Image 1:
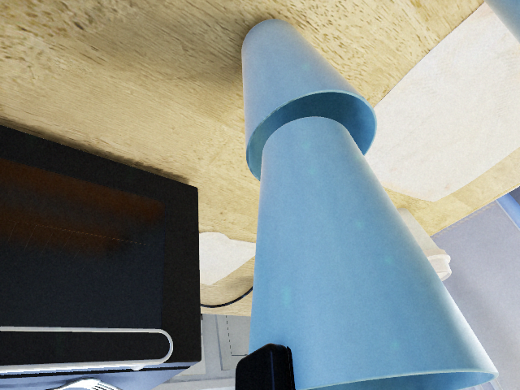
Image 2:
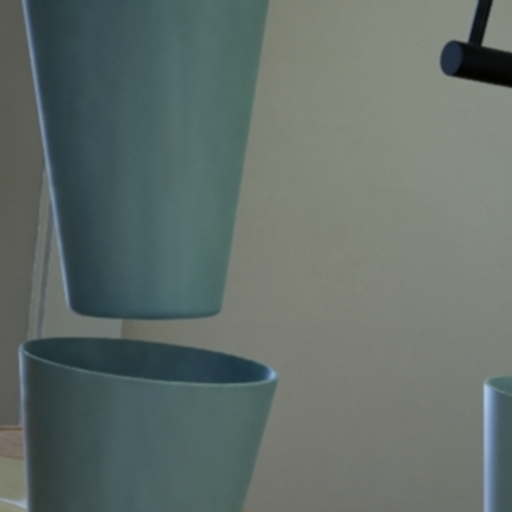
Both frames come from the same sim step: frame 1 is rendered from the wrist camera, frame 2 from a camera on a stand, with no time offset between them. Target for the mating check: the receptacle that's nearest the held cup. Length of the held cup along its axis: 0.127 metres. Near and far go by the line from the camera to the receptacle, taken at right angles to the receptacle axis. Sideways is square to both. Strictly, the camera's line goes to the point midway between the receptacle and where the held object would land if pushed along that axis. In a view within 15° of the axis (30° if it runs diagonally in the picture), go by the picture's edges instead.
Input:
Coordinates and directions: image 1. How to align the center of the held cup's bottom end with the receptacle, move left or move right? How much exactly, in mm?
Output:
Right, 3.9 mm

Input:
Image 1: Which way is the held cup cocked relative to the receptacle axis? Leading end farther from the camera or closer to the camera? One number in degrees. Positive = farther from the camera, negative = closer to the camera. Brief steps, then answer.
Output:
If it were straight, the held cup would be seen about 48° from end-on
It's seen about 46° from end-on
Its back end leans 48 - 46 = 2° closer to the camera, so its leading end points farther from the camera
Answer: 2

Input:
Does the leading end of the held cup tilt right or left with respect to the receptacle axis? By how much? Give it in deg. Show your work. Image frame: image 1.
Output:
Leading end at x=306, y=149
50 mm back along its center line: x=322, y=219
If it were straight, that would be at x=333, y=218
The difference has a component of 10.2 px left
At about 2.0 px/mm, that's 10.2 / 2.0 = 5.1 mm
Its back end leans asin(5.1 / 50) = 6° that way, so its leading end points right
Answer: Right, 6°

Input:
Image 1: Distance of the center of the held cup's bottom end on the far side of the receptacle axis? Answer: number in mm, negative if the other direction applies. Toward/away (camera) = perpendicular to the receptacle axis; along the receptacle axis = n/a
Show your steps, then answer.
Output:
Image 1: leading end at x=306, y=149, receptacle at x=312, y=147
Image 2: leading end at x=145, y=314, receptacle at x=151, y=359
Let g be the gap along the axis, d the offset away from image 1's camera, and s the offset to the right in image 1
s ≈ -3.9 mm
In image 1 it looks -0.3 mm out along the axis: 0.75 g + 0.66 d + 0.01 s = -0.3
In image 2 it looks 15.7 mm out along the axis: 0.99 g - 0.15 d = 15.7
Solving: g = 13.5 mm, d = -15.7 mm
Answer: -15.7
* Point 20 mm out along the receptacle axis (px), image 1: x=321, y=170
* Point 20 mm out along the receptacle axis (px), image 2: x=158, y=302
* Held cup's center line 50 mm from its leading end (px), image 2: x=146, y=171
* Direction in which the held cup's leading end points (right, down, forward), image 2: [-0.03, 0.99, 0.12]
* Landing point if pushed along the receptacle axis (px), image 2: x=141, y=351
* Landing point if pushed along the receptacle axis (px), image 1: x=300, y=134

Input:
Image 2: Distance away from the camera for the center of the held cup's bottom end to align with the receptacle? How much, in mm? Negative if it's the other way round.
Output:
-15.7

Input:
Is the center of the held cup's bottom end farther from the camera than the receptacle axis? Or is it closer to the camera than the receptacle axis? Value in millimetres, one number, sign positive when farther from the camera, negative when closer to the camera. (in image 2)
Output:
15.7
